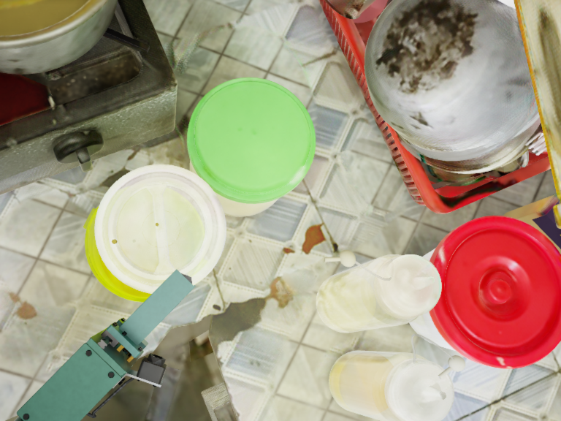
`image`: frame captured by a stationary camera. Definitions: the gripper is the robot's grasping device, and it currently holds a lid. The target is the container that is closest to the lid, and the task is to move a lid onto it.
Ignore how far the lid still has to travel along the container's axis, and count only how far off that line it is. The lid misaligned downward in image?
No

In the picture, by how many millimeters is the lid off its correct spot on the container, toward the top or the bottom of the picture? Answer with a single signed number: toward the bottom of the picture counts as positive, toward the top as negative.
-8.5 mm

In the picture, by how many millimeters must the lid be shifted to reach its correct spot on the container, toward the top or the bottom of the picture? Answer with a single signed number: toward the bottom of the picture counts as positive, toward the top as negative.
+8.5 mm

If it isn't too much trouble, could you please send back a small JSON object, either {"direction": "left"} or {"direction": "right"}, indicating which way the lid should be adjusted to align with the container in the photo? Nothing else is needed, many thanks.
{"direction": "left"}

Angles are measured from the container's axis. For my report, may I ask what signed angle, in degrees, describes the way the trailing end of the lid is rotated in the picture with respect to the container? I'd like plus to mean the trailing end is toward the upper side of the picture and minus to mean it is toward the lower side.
-5°

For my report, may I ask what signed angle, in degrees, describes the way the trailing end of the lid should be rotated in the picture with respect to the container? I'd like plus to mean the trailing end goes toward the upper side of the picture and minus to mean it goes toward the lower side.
+5°
